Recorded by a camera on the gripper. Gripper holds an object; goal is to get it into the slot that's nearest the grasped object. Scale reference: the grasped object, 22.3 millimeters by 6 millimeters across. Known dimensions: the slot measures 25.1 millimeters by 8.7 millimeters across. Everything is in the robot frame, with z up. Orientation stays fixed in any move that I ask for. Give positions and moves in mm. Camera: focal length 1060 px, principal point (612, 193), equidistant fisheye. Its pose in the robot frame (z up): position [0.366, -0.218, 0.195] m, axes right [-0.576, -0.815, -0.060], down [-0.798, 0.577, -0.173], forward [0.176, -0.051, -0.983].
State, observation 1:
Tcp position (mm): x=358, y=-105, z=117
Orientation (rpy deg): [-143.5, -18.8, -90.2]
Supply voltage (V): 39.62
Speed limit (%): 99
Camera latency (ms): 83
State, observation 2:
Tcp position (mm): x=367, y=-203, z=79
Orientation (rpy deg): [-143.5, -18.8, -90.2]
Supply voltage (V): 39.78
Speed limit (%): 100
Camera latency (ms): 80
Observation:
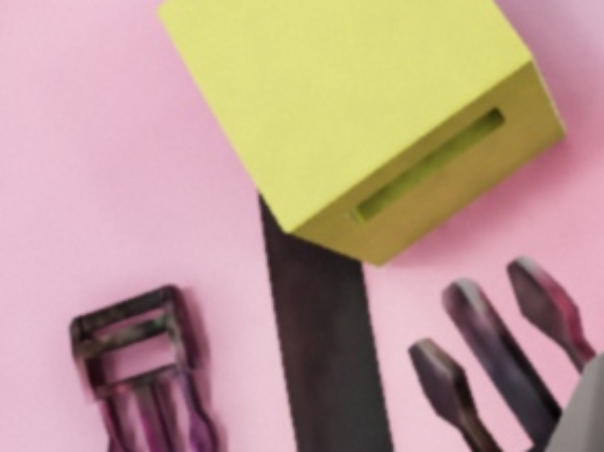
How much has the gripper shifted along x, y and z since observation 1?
x=9, y=-98, z=-38
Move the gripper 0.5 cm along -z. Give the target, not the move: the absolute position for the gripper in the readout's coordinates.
x=367, y=-203, z=74
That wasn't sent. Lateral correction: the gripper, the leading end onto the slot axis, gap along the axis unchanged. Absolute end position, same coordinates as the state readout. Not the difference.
x=367, y=-206, z=59
